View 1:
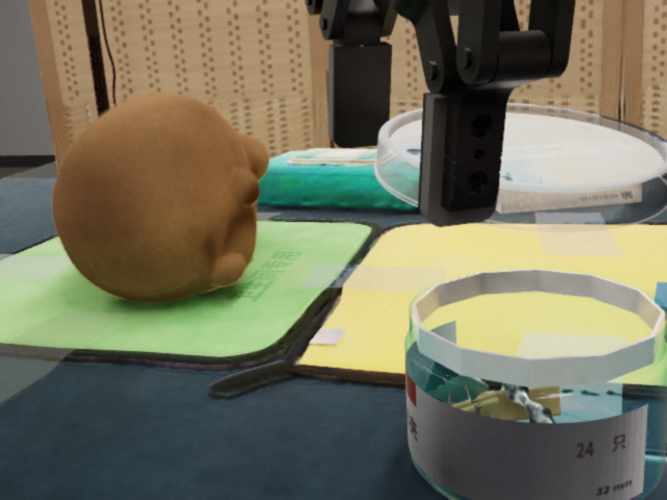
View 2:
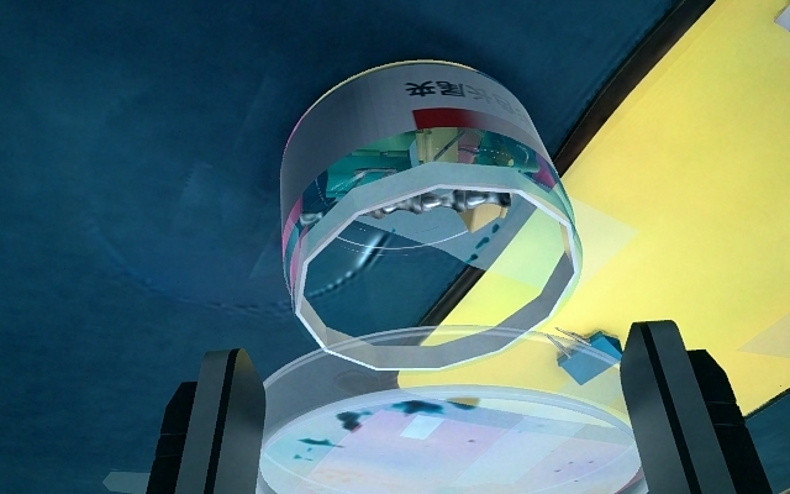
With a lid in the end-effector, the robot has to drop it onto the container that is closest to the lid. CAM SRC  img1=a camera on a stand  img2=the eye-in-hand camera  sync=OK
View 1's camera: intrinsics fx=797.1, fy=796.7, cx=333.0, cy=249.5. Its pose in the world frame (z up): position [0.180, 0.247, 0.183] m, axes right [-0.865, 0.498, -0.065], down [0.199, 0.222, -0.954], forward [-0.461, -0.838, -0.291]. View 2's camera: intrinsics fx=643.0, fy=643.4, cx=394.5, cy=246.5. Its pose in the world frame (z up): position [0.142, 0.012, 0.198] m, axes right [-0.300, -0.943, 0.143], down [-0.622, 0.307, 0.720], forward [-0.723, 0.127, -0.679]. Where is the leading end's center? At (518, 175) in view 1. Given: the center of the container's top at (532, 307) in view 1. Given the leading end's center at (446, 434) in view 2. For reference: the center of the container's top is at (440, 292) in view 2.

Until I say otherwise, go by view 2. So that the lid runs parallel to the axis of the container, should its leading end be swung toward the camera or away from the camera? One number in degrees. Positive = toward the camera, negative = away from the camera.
-1
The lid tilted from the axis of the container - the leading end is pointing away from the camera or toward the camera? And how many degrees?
Toward, 1°
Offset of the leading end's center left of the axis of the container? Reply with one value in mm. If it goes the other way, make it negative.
7.6
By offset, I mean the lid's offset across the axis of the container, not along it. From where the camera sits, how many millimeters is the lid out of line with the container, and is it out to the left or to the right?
7.6 mm, to the left
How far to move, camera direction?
12.0 mm away from the camera.
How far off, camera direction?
12.0 mm too close to the camera.
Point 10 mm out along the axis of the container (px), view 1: (533, 283)
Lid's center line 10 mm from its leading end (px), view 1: (522, 148)
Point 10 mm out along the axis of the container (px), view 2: (445, 315)
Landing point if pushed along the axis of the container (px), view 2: (411, 274)
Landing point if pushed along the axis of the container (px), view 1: (518, 320)
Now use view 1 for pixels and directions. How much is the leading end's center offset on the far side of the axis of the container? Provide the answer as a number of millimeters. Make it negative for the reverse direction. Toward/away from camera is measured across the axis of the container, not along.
-13.2
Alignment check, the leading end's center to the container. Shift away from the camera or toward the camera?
Away
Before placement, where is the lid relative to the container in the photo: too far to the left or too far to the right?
It's too far to the left.
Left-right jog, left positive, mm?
-5.3 mm
